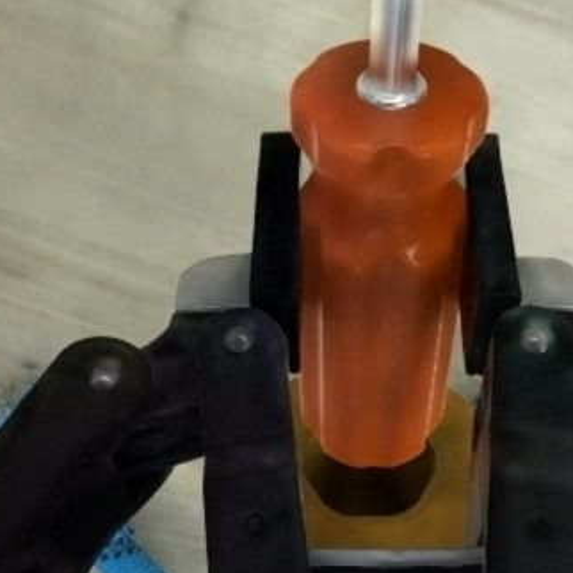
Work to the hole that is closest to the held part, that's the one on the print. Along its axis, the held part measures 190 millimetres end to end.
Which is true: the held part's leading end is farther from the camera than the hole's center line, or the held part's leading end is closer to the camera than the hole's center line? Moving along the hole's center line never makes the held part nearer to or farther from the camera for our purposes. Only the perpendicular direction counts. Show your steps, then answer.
Leading end at (371, 416), hole at (368, 459)
Gap along the axis ≈ 18.6 mm
Pushed straight in, it lands at (368, 470)
Its miss has a component of 10.4 px closer to the camera
Scale that way ≈ 3.66 px/mm
Offset = 10.4 / 3.66 = 2.8 mm
So: Closer
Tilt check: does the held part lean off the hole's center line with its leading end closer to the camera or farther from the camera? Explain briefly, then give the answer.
If it were straight, the held part would be seen about 40° from end-on
It's seen about 34° from end-on
Its back end leans 40 - 34 = 6° closer to the camera, so its leading end points farther from the camera
So: Farther
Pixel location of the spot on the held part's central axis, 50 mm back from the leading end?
(380, 252)
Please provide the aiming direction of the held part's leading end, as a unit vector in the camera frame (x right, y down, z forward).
[-0.02, 0.72, 0.70]
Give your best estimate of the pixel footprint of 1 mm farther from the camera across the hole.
3.6
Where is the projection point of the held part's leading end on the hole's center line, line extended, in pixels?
(371, 405)
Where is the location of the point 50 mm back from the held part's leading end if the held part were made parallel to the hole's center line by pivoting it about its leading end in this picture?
(382, 233)
